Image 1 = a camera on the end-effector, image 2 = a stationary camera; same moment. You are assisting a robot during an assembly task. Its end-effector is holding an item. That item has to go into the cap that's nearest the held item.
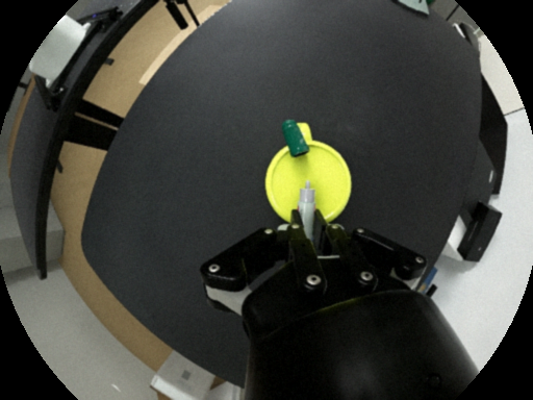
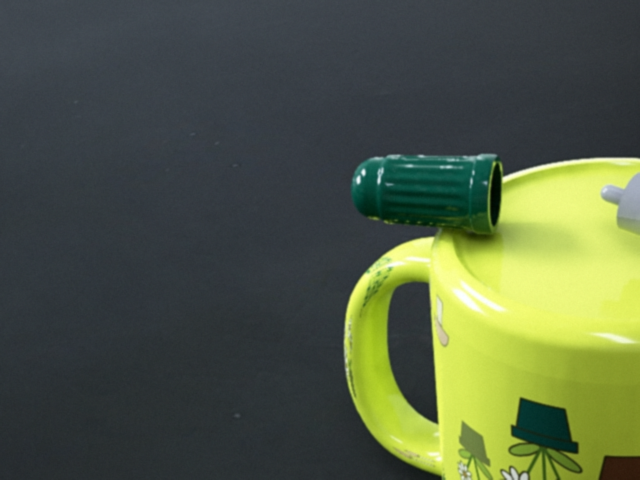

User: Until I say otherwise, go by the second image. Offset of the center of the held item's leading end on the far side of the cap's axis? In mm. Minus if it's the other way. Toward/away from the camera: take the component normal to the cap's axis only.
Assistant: -5

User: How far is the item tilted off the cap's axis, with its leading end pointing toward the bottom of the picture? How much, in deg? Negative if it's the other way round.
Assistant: -15.2

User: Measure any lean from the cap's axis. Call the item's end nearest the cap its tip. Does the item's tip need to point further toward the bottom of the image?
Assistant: Yes

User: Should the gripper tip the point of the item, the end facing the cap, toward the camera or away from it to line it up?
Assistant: Toward the camera

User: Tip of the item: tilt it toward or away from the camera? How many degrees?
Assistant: Toward, 17.3°
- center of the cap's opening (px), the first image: (300, 154)
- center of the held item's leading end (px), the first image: (308, 180)
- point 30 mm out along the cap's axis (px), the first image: (312, 185)
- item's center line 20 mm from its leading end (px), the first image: (306, 203)
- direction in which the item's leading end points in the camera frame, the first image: [0.03, -0.99, -0.13]
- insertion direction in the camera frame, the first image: [-0.34, -0.94, 0.01]
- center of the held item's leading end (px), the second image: (601, 190)
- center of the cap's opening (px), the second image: (495, 194)
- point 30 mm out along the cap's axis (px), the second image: (627, 201)
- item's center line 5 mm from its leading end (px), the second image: (621, 197)
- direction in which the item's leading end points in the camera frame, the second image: [-0.77, -0.33, 0.54]
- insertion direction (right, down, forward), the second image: [-0.95, -0.06, 0.30]
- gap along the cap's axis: 25 mm
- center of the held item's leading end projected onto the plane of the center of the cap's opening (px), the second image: (492, 185)
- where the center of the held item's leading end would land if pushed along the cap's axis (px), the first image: (298, 154)

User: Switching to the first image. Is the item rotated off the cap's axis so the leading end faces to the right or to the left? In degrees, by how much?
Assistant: 22.8 deg right
